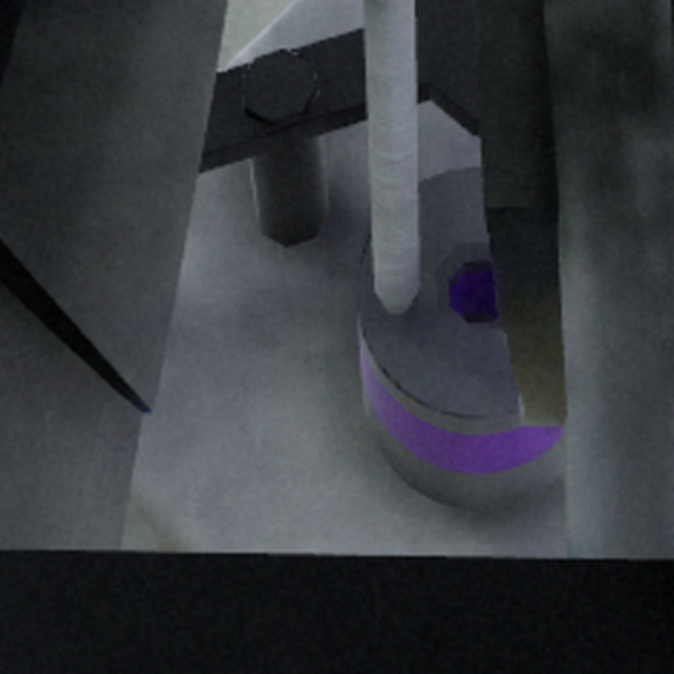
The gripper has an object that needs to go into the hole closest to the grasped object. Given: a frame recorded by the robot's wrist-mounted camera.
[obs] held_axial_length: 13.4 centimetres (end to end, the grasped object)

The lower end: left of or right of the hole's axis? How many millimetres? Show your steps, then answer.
Lower end at [397, 303], hole at [479, 285]
Gap along the axis ≈ 0.9 mm
Pushed straight in, it lands at [397, 307]
Its miss has a component of 81.9 px left
Scale that way ≈ 8.83 px/mm
Offset = 81.9 / 8.83 = 9.3 mm
Answer: left, 9.3 mm
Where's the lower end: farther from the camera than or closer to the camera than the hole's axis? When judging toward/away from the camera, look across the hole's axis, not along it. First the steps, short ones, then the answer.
Lower end at [397, 303], hole at [479, 285]
Gap along the axis ≈ 0.9 mm
Pushed straight in, it lands at [397, 307]
Its miss has a component of 18.6 px closer to the camera
Scale that way ≈ 9.11 px/mm
Offset = 18.6 / 9.11 = 2.0 mm
Answer: closer
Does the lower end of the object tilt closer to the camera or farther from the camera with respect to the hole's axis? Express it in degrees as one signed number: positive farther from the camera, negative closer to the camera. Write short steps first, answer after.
Lower end at [397, 303]
50 mm back along its center line: [389, 24]
If it were straight, that would be at [385, 55]
The difference has a component of 31.9 px farther from the camera
At about 9.46 px/mm, that's 31.9 / 9.46 = 3.4 mm
Its top leans asin(3.4 / 50) = 4° that way, so its lower end points closer to the camera
Answer: -4
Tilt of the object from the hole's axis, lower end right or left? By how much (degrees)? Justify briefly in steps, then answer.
Lower end at [397, 303]
50 mm back along its center line: [389, 24]
If it were straight, that would be at [385, 55]
The difference has a component of 4.2 px right
At about 10.29 px/mm, that's 4.2 / 10.29 = 0.4 mm
Its top leans asin(0.4 / 50) = 0° that way
Answer: 0 deg
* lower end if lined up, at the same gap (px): [479, 281]
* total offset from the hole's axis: 9.5 mm
